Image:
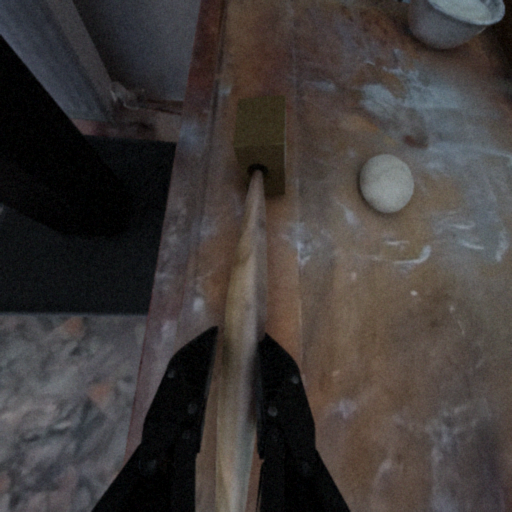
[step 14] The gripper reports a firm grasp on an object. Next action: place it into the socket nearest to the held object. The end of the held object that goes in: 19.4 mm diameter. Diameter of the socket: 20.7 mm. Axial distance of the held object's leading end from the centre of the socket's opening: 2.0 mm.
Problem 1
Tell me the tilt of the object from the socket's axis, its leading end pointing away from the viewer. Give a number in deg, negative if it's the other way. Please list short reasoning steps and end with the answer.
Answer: If it were straight, the object would be seen about 50° from end-on
It's seen about 54° from end-on
Its rear end leans 54 - 50 = 4° away from the viewer, so its leading end points toward the viewer
Answer: -4
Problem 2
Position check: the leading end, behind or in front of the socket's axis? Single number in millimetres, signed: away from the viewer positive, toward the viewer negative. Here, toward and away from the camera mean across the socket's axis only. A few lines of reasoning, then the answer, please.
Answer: Leading end at (257, 171), socket at (257, 171)
Gap along the axis ≈ 2.0 mm
Pushed straight in, it lands at (257, 169)
Its miss has a component of 1.9 px toward the viewer
Scale that way ≈ 0.73 px/mm
Offset = 1.9 / 0.73 = 2.6 mm
Answer: -2.6
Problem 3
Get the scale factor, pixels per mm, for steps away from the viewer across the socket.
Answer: 0.7
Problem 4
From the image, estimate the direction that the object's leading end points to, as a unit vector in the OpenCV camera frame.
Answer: [0.07, -0.97, 0.23]
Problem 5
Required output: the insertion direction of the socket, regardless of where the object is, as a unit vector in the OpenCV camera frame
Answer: [0.06, -0.95, 0.30]
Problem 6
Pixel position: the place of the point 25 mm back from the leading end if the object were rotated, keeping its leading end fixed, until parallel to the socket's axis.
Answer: (256, 194)
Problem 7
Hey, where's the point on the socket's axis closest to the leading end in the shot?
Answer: (257, 173)
